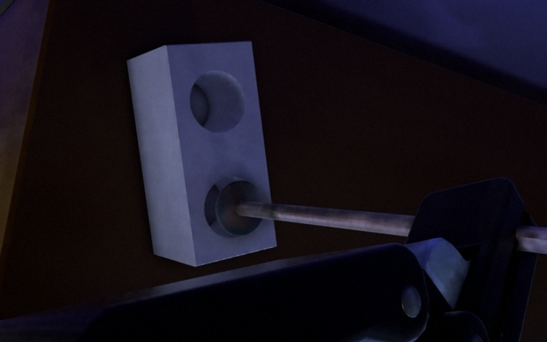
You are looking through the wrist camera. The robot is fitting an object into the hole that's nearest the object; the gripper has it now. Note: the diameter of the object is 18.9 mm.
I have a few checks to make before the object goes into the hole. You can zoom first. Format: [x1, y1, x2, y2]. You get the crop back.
[160, 50, 380, 270]
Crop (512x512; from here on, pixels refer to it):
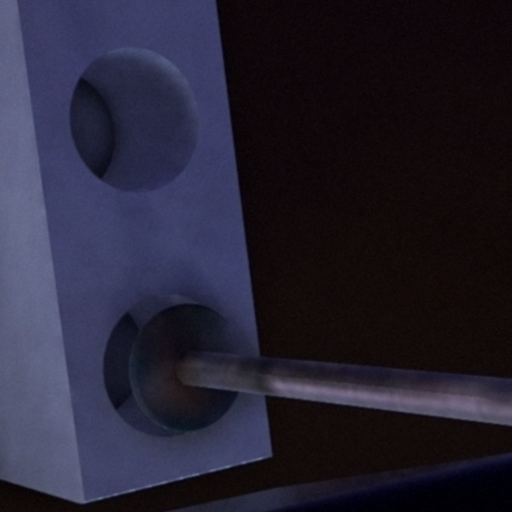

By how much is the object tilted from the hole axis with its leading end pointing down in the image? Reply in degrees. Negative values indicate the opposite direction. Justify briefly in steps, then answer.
Leading end at x=184, y=367
50 mm back along its center line: x=393, y=389
If it were straight, that would be at x=385, y=389
The difference has a component of 1.5 px up in the image
At about 8.33 px/mm, that's 1.5 / 8.33 = 0.2 mm
Its tail end leans asin(0.2 / 50) = 0° that way
Answer: 0

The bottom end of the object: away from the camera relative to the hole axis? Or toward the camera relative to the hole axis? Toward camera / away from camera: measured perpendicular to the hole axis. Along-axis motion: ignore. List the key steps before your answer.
Leading end at x=184, y=367, hole at x=167, y=365
Gap along the axis ≈ 1.5 mm
Pushed straight in, it lands at x=179, y=366
Its miss has a component of 11.6 px away from the camera
Scale that way ≈ 5.91 px/mm
Offset = 11.6 / 5.91 = 2.0 mm
Answer: away

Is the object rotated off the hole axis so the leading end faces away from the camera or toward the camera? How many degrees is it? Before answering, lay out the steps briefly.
If it were straight, the object would be seen about 29° from end-on
It's seen about 30° from end-on
Its tail end leans 30 - 29 = 1° away from the camera, so its leading end points toward the camera
Answer: toward, 1 deg
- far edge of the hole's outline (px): x=228, y=372
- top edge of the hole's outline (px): x=175, y=294
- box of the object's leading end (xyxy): [127, 303, 238, 431]
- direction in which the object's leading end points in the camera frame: [-0.55, -0.01, 0.84]
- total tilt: 1 deg
